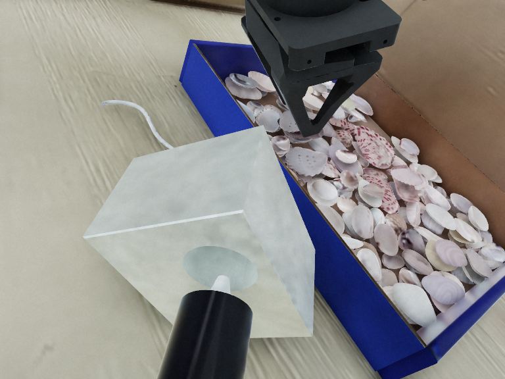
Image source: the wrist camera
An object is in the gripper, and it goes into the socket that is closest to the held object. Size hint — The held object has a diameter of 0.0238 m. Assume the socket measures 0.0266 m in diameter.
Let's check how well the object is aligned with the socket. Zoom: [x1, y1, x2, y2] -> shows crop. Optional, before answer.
[150, 159, 370, 379]
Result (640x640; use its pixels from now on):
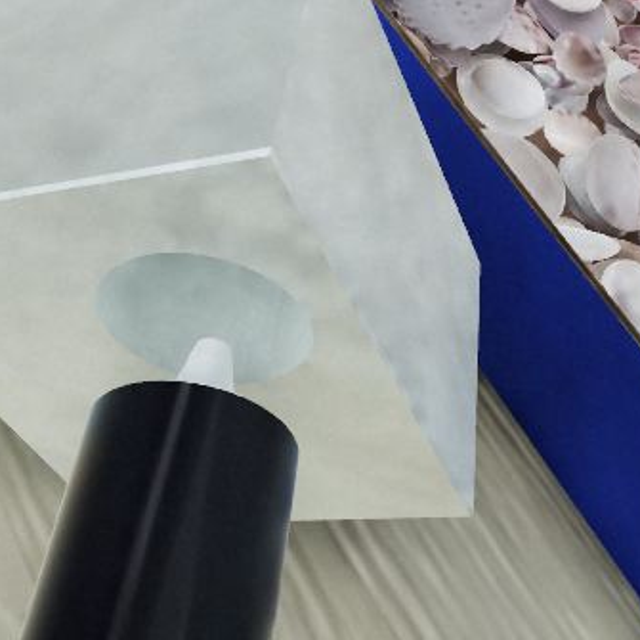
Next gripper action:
Shift the object 2.0 mm left and 2.3 mm to the near side. Then push it straight in.
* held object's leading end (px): (213, 348)
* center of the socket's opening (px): (203, 322)
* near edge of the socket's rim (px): (218, 258)
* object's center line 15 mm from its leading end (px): (187, 466)
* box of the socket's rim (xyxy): [94, 252, 312, 383]
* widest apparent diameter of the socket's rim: 223 px
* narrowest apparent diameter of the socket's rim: 123 px
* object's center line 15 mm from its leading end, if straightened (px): (184, 467)
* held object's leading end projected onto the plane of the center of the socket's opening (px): (216, 336)
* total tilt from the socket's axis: 1.7°
